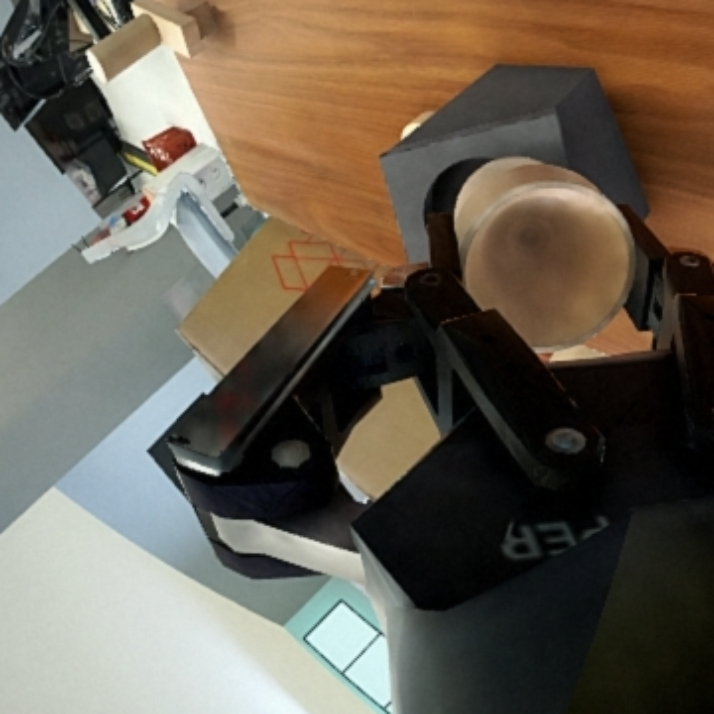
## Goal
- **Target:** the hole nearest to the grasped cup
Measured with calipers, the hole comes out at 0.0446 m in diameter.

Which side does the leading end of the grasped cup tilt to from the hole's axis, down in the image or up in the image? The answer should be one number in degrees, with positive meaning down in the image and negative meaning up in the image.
+1
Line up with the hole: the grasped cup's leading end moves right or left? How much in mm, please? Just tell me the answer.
left, 12.4 mm
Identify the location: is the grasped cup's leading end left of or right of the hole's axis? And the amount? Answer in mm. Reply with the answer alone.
right, 12.4 mm
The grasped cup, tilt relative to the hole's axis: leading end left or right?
left
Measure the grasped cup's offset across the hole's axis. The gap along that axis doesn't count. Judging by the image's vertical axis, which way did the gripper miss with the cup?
Up
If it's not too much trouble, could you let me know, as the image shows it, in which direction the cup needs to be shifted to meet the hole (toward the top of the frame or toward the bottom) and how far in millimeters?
Toward the bottom of the frame, 5.7 mm
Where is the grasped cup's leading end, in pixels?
(514, 214)
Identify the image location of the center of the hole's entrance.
(481, 216)
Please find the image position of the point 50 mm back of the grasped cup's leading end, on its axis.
(543, 261)
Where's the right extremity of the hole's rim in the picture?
(541, 218)
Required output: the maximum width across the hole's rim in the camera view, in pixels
118 px
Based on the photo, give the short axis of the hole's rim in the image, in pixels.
113 px
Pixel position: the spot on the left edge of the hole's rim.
(423, 213)
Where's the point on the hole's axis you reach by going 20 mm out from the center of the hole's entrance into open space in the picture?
(477, 230)
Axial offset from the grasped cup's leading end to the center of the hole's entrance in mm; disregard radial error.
Unclear from this far: probably 2 to 25 mm. A closer look would help.
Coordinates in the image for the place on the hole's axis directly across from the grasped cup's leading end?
(477, 229)
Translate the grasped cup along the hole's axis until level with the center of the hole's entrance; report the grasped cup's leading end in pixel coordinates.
(515, 202)
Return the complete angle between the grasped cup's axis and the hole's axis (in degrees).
10 degrees
